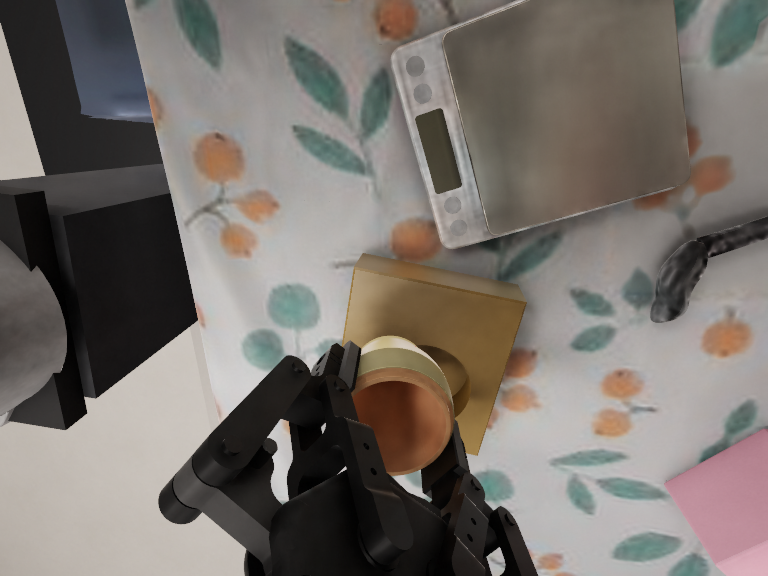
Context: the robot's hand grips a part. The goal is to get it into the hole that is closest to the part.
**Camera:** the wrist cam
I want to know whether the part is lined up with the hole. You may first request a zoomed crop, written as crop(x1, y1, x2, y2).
crop(260, 210, 530, 480)
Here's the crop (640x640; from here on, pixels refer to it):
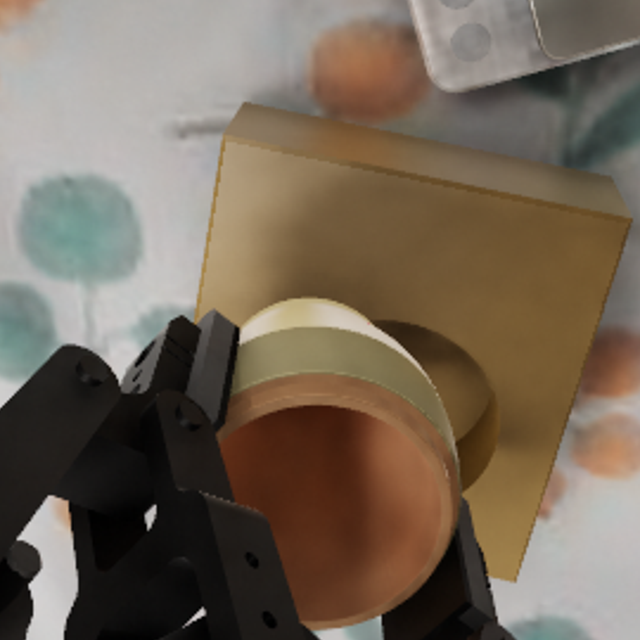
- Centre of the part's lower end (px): (308, 374)
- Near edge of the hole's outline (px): (399, 321)
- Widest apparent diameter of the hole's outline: 227 px
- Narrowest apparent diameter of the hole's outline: 193 px
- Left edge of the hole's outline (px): (273, 404)
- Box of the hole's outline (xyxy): [273, 320, 499, 515]
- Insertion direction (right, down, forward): [0.12, -0.34, 0.93]
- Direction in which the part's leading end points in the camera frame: [-0.01, -0.30, 0.95]
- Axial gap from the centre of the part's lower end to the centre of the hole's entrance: 5.2 mm
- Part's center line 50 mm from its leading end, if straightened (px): (279, 508)
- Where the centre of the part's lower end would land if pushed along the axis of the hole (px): (310, 363)
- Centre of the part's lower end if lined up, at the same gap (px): (383, 433)
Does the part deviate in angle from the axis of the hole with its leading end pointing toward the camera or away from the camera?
Away
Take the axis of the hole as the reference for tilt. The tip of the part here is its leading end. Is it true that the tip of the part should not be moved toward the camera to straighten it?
No
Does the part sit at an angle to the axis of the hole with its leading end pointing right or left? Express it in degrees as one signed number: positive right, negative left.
-7
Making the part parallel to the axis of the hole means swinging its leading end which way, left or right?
Right
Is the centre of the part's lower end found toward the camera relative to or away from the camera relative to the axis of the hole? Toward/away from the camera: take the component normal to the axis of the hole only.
Toward
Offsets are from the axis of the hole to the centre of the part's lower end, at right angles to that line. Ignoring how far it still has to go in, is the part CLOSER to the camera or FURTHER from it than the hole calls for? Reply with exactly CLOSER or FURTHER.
CLOSER
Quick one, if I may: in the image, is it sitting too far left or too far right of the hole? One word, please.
left
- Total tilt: 8°
